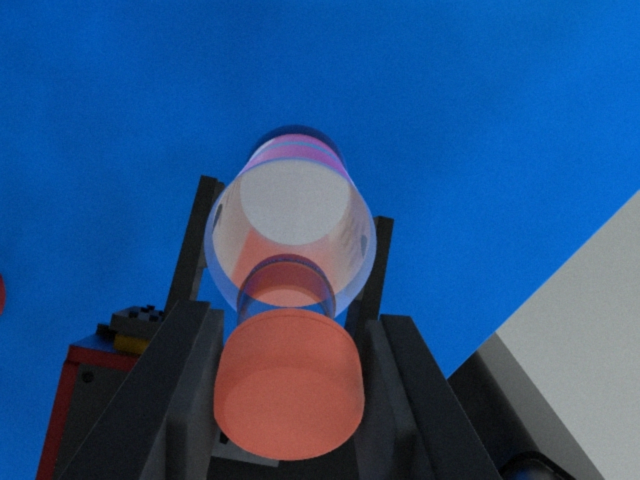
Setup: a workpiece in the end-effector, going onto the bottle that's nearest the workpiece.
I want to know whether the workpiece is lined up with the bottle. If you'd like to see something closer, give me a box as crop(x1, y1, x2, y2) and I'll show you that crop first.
crop(170, 200, 430, 460)
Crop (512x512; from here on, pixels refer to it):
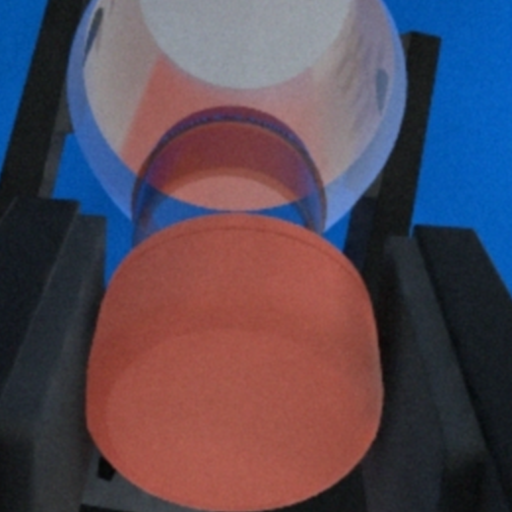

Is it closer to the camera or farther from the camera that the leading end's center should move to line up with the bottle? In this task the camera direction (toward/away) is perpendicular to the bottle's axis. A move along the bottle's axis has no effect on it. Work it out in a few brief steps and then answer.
Leading end at (238, 317), bottle at (226, 253)
Gap along the axis ≈ 23.0 mm
Pushed straight on, it lands at (241, 224)
Its miss has a component of 30.3 px closer to the camera
Scale that way ≈ 6.82 px/mm
Offset = 30.3 / 6.82 = 4.4 mm
=> Farther

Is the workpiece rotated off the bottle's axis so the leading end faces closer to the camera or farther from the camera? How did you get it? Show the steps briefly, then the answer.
If it were straight, the workpiece would be seen about 31° from end-on
It's seen about 43° from end-on
Its back end leans 43 - 31 = 12° farther from the camera, so its leading end points closer to the camera
=> Closer

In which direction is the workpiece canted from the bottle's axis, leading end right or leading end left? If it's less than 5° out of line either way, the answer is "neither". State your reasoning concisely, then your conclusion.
Leading end at (238, 317)
10 mm back along its center line: (234, 385)
If it were straight, that would be at (236, 369)
The difference has a component of 1.4 px left
At about 9.87 px/mm, that's 1.4 / 9.87 = 0.1 mm
Its back end leans asin(0.1 / 10) = 1° that way, so its leading end points right
=> neither

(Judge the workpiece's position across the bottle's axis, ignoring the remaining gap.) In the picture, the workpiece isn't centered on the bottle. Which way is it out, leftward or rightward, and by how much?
Rightward, 1.8 mm

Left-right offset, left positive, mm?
-1.8 mm

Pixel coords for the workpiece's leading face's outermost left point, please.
(103, 311)

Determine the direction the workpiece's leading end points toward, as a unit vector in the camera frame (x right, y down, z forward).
[-0.01, -0.49, 0.87]

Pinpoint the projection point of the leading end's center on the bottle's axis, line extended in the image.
(220, 351)
